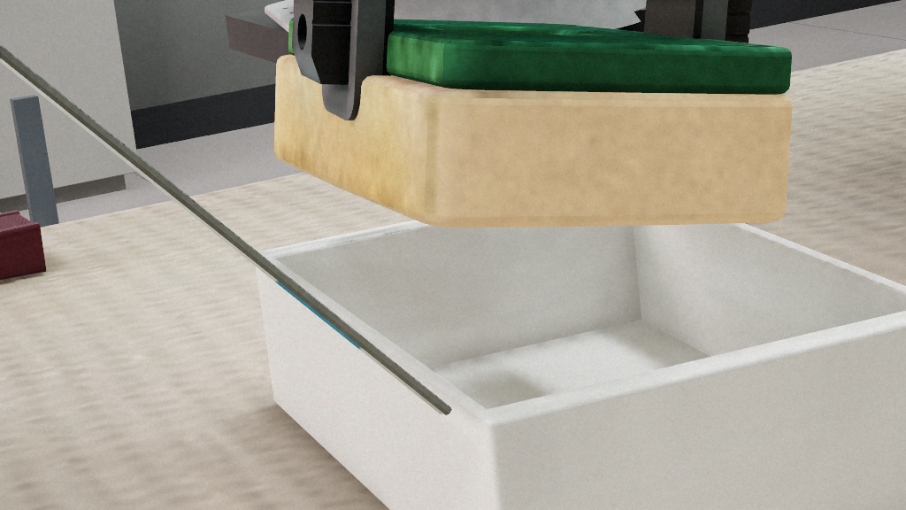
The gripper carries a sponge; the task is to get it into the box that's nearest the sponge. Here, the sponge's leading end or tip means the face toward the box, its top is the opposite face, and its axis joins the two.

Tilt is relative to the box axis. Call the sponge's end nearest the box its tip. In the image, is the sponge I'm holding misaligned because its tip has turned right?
No

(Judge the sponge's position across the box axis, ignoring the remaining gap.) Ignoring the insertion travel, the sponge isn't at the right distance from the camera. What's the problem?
It's too close to the camera.

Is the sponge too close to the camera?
Yes.

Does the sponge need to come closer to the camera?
No.

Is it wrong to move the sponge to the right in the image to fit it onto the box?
No

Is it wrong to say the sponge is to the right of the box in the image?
Yes

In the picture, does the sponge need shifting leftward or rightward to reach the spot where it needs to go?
It needs shifting rightward.

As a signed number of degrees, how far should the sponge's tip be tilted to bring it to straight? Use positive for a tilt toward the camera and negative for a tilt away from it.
-7°

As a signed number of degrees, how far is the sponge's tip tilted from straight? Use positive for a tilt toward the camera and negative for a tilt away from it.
+7°
